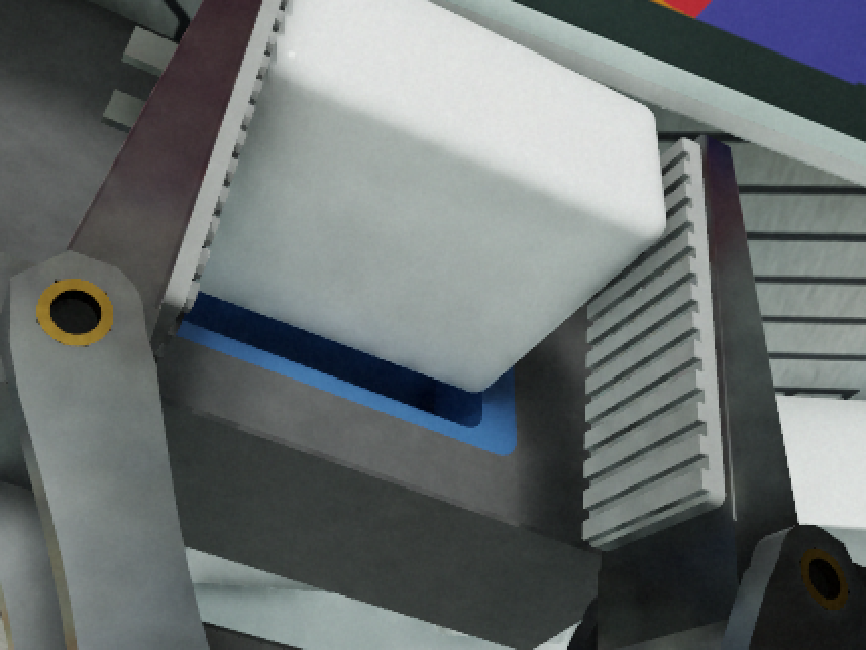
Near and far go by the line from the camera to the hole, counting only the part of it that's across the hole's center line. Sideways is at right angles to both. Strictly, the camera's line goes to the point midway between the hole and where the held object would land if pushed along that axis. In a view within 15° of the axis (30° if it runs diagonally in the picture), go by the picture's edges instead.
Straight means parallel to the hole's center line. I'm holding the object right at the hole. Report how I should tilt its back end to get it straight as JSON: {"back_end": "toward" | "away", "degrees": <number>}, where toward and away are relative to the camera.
{"back_end": "away", "degrees": 6}
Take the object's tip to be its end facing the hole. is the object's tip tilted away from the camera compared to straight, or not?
yes
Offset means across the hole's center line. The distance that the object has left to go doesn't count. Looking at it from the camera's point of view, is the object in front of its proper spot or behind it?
behind
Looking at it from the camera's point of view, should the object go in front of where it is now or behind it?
front
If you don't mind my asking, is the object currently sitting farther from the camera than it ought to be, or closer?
farther
